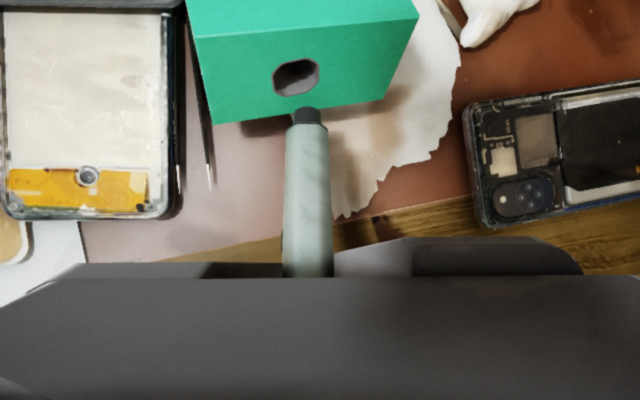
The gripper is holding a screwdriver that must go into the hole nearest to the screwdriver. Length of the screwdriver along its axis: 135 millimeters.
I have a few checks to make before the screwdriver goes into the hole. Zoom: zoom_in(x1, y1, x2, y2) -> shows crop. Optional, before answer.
zoom_in(190, 0, 450, 260)
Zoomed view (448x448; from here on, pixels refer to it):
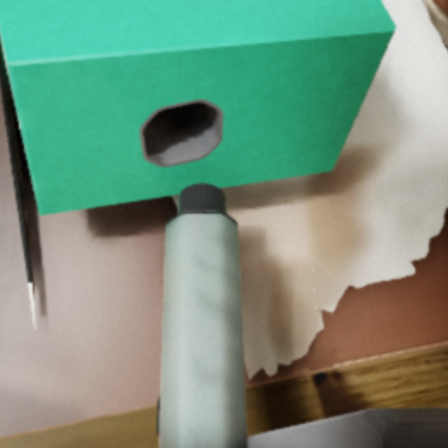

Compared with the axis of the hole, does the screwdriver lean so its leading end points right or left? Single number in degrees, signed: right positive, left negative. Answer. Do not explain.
14

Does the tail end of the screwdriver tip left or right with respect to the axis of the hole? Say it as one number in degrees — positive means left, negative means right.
14

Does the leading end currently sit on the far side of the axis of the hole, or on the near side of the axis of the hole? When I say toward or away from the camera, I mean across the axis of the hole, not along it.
Far side

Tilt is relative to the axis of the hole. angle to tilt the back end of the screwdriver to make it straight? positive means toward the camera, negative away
-9°

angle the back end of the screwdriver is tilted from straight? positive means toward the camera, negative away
+9°
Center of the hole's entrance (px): (182,135)
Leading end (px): (202,197)
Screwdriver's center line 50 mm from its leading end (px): (203,386)
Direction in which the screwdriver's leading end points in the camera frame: [-0.02, -0.87, 0.49]

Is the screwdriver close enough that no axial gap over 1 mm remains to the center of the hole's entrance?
No
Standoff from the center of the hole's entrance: 12 mm
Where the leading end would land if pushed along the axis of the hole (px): (188,159)
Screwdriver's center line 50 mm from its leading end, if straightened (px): (268,386)
